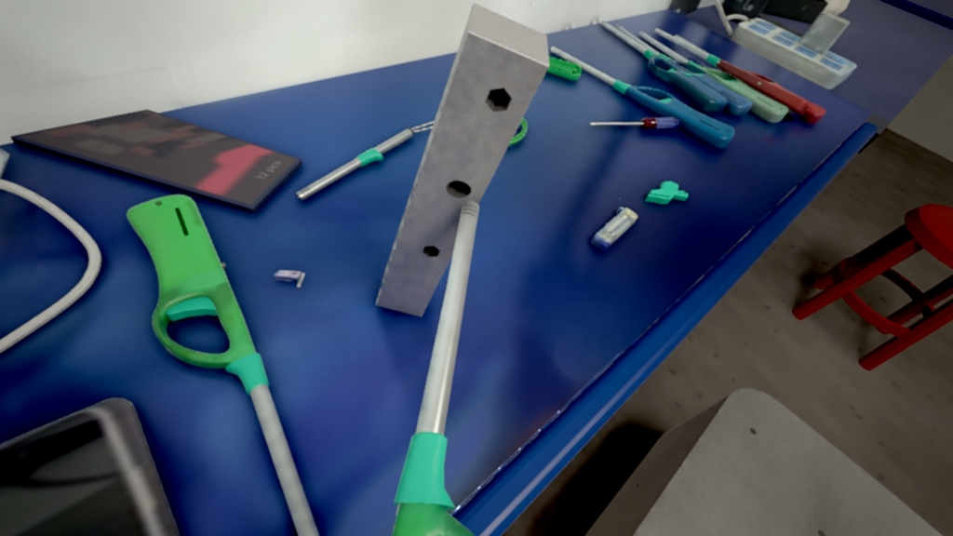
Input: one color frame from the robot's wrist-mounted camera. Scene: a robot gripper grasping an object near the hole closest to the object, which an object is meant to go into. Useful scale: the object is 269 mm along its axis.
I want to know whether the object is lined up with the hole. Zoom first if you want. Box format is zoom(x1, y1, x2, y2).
zoom(410, 160, 510, 260)
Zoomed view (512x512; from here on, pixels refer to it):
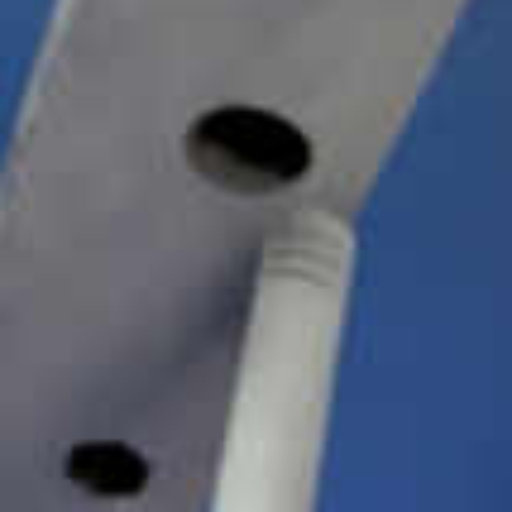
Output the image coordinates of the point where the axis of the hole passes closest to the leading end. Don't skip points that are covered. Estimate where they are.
(246, 170)
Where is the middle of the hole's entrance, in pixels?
(249, 150)
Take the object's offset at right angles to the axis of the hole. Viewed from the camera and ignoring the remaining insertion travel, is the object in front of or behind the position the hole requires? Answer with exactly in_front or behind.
behind
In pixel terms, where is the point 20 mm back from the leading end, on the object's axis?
(291, 387)
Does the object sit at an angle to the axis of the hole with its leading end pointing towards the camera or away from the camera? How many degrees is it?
1.4° towards
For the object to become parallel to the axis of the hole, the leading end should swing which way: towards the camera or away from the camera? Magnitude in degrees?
1.4° away
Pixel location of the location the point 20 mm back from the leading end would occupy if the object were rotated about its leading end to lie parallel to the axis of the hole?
(295, 383)
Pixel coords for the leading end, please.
(313, 230)
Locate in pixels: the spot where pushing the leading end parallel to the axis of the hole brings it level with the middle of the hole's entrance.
(315, 209)
